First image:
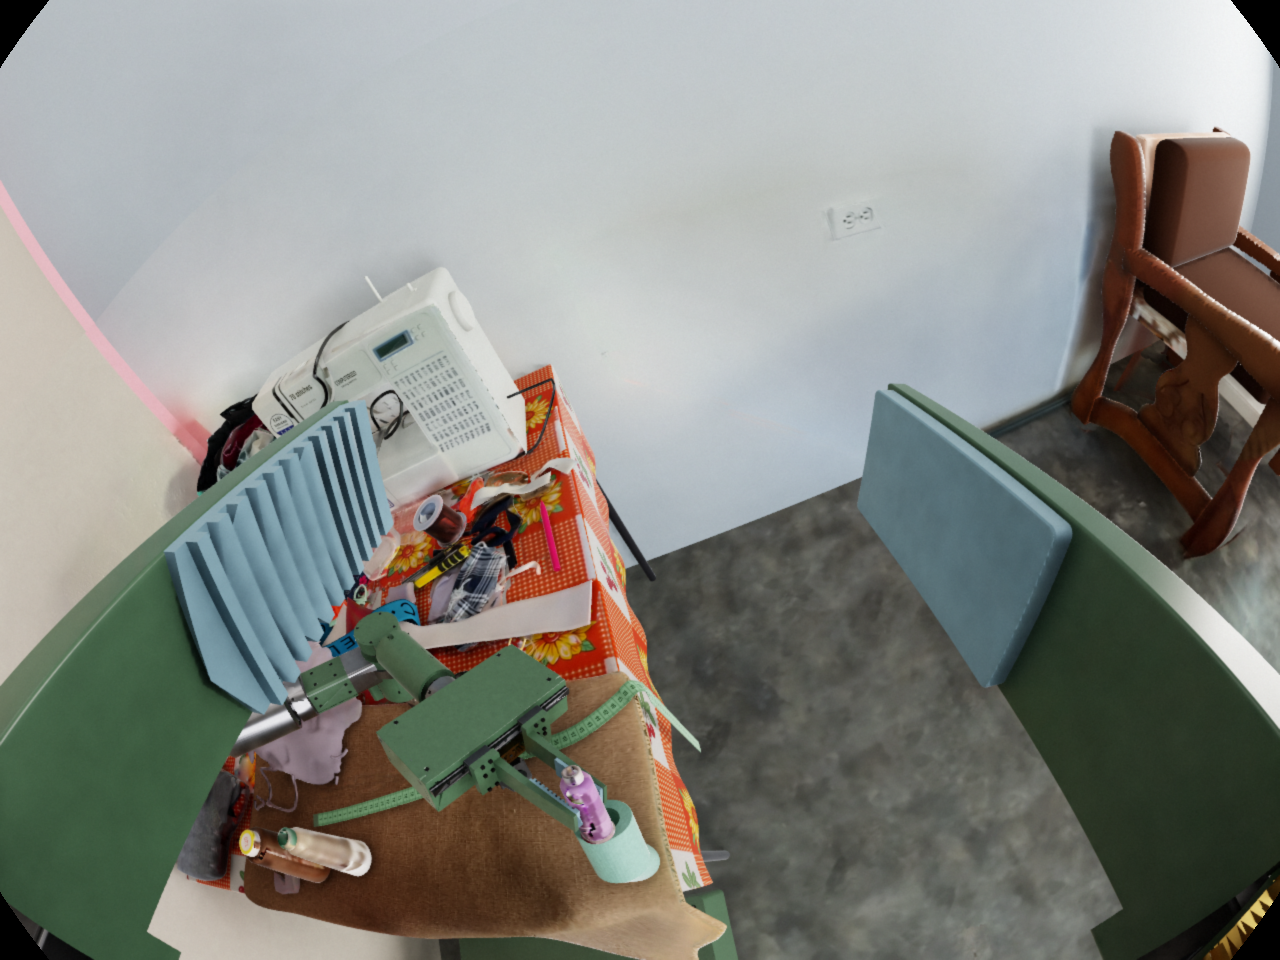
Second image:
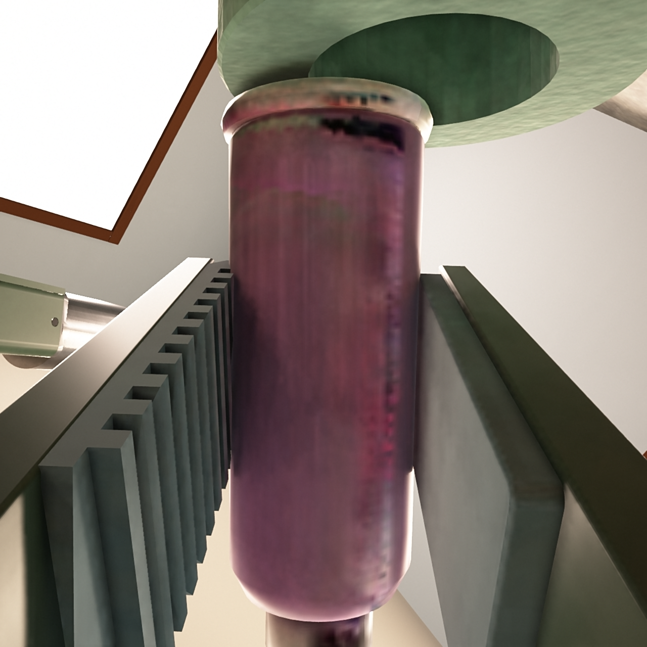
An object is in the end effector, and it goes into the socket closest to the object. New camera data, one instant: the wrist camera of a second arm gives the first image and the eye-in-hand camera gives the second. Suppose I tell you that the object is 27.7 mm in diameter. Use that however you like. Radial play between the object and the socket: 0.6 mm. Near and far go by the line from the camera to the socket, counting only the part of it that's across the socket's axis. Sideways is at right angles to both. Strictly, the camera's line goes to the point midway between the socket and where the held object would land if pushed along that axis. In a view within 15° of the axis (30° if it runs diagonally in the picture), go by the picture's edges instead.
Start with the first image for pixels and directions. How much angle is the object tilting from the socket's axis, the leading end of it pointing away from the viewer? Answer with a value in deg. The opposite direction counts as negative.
2
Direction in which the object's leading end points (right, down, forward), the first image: [0.22, 0.96, 0.19]
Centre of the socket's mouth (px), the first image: [602, 820]
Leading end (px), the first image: [598, 831]
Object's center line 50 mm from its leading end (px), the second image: [327, 495]
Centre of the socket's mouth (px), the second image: [428, 82]
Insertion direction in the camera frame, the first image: [0.26, 0.95, 0.16]
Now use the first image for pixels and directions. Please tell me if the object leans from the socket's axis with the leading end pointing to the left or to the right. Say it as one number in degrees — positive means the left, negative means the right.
2
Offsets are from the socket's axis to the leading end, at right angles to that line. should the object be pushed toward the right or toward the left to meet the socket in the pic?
toward the right
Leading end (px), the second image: [326, 117]
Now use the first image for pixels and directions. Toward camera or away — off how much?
12.5 mm toward the camera.
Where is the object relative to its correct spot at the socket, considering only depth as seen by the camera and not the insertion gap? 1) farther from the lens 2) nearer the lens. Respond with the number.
2
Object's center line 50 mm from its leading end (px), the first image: [580, 789]
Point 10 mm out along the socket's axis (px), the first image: [598, 812]
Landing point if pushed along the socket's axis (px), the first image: [598, 832]
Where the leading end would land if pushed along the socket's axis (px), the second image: [326, 107]
